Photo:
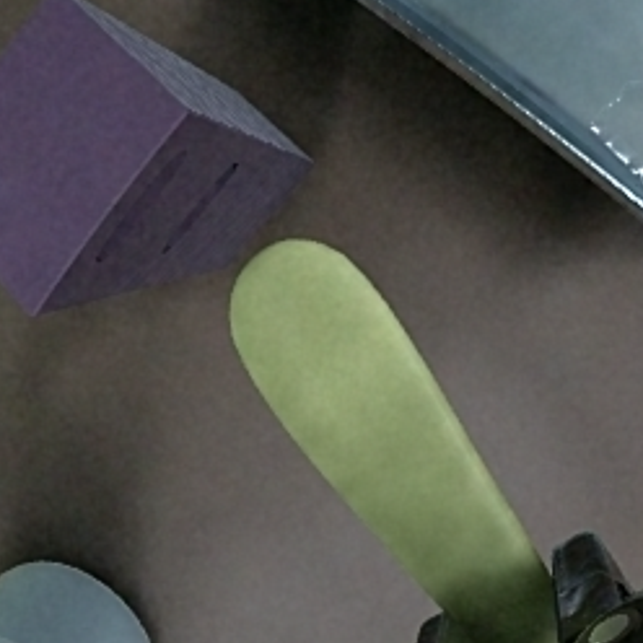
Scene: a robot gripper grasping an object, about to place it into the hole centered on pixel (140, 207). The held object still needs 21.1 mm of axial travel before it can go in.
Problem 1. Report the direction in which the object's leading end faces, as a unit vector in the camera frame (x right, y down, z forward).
[-0.57, -0.82, 0.05]
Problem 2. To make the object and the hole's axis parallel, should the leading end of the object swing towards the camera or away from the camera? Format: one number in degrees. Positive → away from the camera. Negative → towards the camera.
-6
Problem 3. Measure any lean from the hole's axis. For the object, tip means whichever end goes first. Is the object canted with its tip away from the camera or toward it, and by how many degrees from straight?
Tip away from the camera, 6°
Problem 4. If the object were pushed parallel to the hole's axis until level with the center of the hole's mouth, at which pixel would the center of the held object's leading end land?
[162, 161]
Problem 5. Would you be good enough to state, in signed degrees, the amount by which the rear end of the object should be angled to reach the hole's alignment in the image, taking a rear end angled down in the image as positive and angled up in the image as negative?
-14°
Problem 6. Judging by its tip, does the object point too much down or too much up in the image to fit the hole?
up
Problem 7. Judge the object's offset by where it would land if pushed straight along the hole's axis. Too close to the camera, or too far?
Too close.
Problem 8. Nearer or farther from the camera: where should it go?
farther
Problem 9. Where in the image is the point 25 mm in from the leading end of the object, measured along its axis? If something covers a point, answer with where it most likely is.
[352, 394]
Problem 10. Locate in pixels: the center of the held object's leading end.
[259, 253]
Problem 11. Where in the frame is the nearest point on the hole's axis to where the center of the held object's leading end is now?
[231, 294]
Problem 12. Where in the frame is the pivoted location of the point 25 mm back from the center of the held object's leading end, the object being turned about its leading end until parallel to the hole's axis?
[383, 366]
